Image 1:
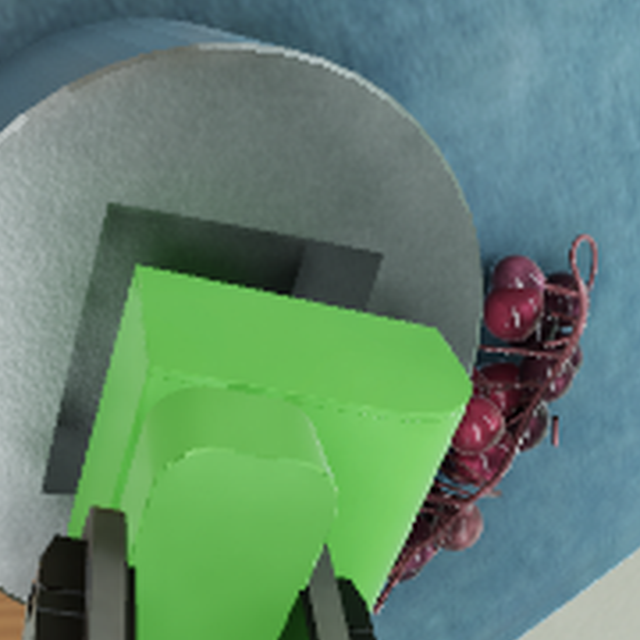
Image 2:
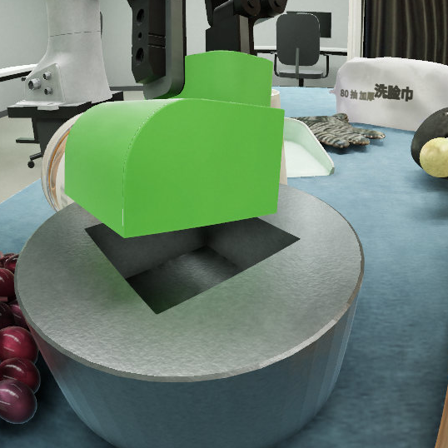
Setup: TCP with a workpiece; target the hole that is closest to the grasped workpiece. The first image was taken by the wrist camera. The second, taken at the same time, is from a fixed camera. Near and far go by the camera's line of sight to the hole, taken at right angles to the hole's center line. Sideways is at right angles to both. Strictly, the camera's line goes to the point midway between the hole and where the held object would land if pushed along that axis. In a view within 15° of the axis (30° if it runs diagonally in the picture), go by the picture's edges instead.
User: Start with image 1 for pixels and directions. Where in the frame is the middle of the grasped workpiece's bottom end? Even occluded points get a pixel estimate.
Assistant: (247, 431)

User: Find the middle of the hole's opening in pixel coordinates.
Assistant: (215, 371)

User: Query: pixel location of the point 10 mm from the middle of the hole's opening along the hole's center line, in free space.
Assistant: (233, 392)

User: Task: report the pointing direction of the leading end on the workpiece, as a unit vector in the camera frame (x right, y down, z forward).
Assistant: [-0.12, -0.44, 0.89]

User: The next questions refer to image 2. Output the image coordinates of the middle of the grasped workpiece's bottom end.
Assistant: (163, 204)

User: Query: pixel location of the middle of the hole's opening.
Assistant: (185, 236)

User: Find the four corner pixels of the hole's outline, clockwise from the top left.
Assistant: (83, 228), (203, 189), (300, 238), (156, 314)

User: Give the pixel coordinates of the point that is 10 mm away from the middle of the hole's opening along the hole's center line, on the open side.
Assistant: (183, 213)

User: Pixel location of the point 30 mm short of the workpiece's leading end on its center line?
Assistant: (166, 125)

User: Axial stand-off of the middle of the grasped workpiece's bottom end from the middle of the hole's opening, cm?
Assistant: 1.25 cm

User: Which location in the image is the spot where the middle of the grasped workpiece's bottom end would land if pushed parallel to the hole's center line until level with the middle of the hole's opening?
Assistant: (166, 232)

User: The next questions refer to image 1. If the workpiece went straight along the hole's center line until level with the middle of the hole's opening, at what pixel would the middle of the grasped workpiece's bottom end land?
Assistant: (224, 405)

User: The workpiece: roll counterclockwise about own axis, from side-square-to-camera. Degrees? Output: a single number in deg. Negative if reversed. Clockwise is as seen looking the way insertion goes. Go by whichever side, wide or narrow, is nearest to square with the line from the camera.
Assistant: -30

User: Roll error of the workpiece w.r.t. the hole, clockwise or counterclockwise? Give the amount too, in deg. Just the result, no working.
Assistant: counterclockwise, 1°

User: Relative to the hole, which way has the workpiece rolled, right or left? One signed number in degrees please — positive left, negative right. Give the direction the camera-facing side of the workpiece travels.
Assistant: 1

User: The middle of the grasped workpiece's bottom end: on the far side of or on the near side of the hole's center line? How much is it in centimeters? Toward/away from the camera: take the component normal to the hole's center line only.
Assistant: far side, 0.79 cm

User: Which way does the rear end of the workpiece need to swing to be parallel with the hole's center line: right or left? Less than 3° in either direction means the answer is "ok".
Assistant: right

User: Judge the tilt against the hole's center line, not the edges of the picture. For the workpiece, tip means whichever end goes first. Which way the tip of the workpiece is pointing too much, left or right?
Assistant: It points too much to the right.

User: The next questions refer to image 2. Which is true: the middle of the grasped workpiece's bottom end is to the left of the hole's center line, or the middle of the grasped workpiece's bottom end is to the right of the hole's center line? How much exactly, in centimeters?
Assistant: left, 0.74 cm

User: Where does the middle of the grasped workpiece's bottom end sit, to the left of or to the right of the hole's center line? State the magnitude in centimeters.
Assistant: left, 0.74 cm
